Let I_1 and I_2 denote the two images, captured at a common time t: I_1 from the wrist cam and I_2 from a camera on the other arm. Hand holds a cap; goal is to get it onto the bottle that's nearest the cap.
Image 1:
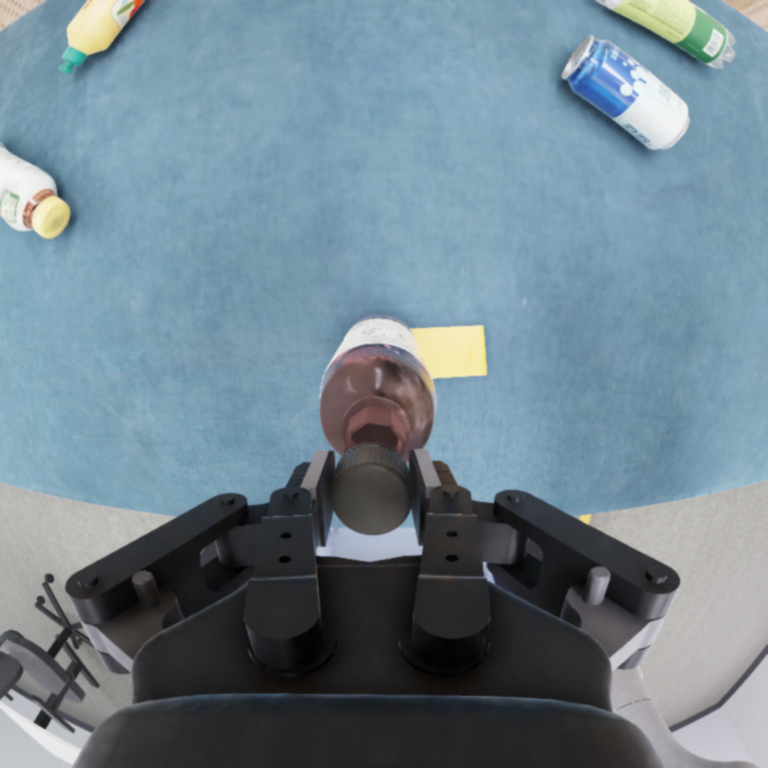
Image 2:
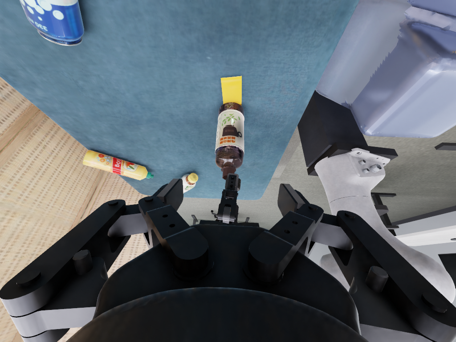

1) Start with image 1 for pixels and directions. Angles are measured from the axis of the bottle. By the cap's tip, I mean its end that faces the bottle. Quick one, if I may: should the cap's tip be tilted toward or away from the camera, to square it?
Toward

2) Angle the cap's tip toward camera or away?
toward

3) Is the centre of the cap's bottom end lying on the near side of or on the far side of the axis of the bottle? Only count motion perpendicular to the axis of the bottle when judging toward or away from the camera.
far side
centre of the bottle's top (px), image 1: (374, 448)
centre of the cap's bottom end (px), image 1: (372, 478)
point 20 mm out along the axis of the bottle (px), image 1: (373, 472)
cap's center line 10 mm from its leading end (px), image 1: (372, 489)
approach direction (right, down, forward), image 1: [0.00, -0.27, 0.96]
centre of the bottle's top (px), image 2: (228, 177)
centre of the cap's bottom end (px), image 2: (233, 180)
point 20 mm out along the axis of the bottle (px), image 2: (227, 186)
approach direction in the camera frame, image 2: [0.04, -0.87, 0.49]
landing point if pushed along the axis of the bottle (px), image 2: (233, 178)
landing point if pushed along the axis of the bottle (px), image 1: (372, 472)
